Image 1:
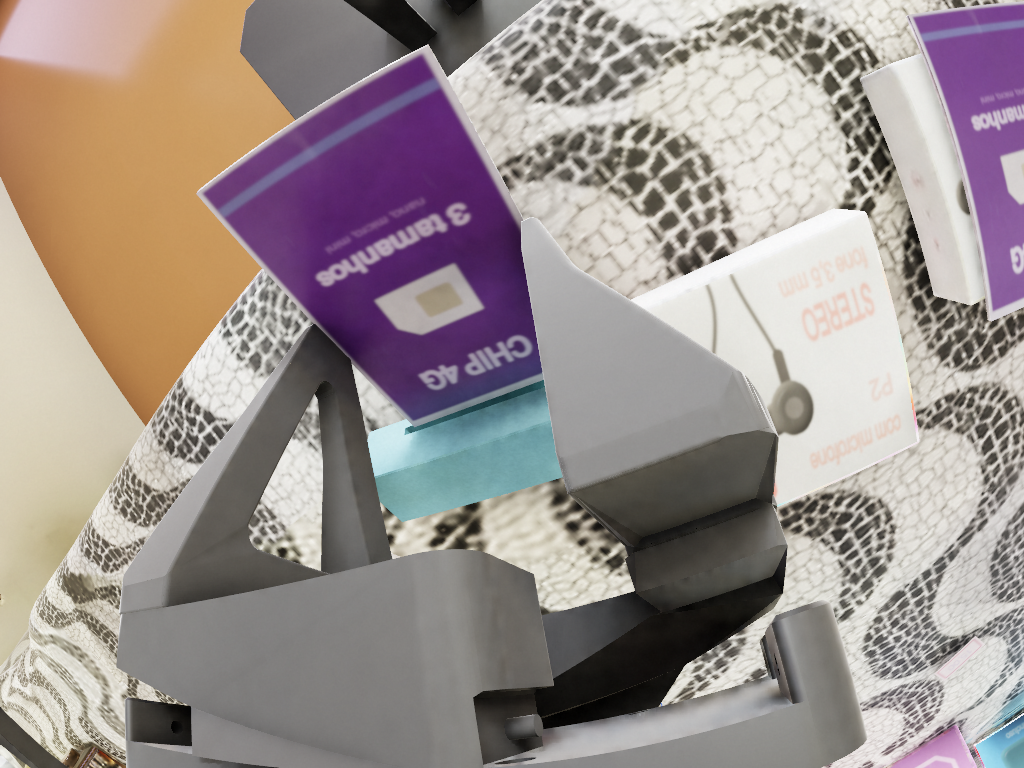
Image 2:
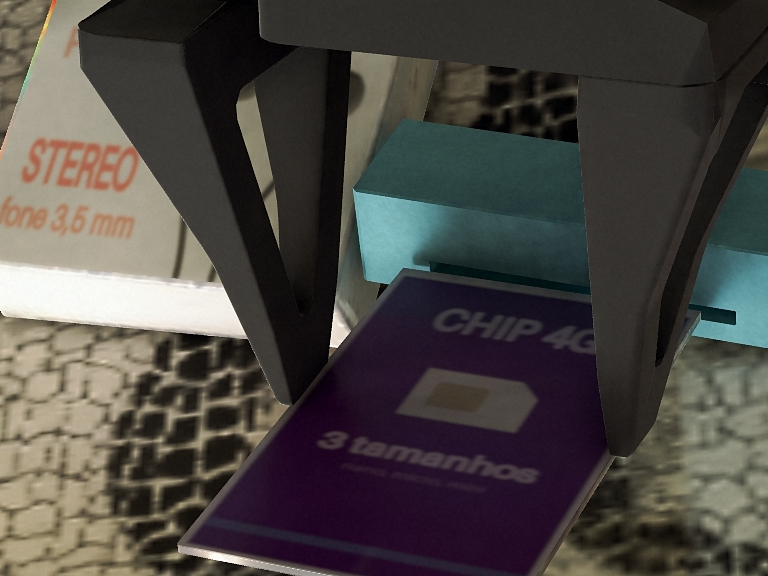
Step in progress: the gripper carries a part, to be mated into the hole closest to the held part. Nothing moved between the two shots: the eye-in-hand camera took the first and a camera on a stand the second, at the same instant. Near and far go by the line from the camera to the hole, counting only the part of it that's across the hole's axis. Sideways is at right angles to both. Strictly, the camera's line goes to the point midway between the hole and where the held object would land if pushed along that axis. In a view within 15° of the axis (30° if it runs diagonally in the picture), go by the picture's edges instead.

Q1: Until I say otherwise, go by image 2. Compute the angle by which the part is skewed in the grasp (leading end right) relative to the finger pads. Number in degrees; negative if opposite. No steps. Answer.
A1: 1.2
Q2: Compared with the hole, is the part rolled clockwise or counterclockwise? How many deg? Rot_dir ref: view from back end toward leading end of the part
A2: counterclockwise, 1.2°
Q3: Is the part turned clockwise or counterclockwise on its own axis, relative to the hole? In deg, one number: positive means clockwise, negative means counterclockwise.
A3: -1.2
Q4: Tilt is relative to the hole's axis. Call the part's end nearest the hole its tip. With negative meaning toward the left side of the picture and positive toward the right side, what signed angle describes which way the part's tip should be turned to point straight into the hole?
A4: -2.9°
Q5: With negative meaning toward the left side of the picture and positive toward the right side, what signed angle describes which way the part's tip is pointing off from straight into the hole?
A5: +2.9°
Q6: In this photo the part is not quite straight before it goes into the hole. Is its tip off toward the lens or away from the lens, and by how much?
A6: Away from the lens, 5.6°
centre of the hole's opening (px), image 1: (488, 402)
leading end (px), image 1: (499, 393)
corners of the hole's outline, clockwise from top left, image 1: (405, 427), (581, 366), (582, 373), (404, 435)
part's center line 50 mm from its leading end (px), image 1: (406, 267)
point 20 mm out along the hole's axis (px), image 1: (455, 355)
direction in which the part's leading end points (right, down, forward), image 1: [0.41, 0.58, 0.71]
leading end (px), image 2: (549, 293)
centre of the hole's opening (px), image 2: (579, 292)
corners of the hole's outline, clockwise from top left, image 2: (429, 260), (735, 311), (736, 325), (430, 274)
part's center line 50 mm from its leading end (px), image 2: (444, 439)
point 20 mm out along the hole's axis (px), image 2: (541, 358)
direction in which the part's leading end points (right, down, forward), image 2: [0.39, -0.48, 0.78]
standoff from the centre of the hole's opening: 3 mm
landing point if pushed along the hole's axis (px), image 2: (554, 284)
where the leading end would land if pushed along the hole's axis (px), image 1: (503, 399)
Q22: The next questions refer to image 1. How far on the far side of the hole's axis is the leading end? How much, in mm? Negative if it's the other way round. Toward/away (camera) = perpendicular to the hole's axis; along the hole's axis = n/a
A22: -3
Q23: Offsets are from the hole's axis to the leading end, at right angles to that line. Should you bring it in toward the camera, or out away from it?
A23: Out away from it
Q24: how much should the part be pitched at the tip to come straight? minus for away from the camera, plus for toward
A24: +5.8°
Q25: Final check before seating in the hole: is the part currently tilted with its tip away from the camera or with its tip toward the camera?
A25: It is tilted with its tip 5.8° away from the camera.
